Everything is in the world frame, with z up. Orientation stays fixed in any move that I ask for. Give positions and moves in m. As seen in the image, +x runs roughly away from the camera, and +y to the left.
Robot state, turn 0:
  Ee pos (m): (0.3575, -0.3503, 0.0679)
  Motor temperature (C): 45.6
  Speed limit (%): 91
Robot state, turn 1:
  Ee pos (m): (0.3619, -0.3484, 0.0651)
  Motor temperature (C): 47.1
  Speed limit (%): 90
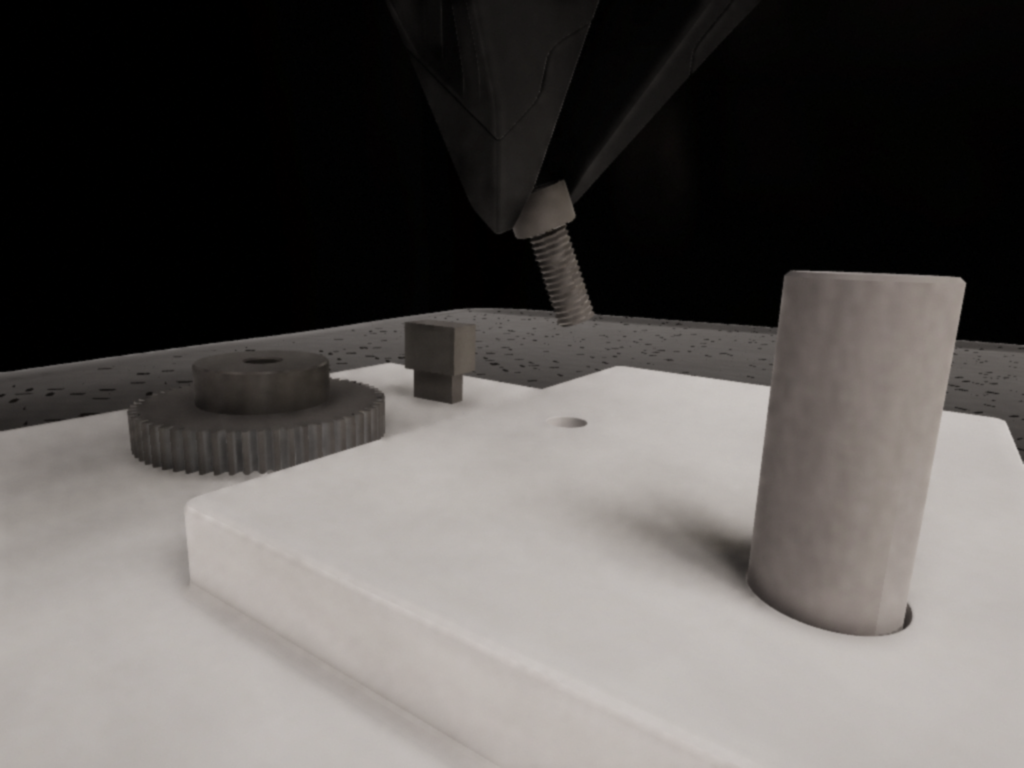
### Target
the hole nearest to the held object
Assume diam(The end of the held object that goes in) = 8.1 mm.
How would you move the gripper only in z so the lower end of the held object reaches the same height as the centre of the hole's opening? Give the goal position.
(0.3619, -0.3484, 0.0420)

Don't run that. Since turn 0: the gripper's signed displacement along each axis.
(0.0044, 0.0019, -0.0028)
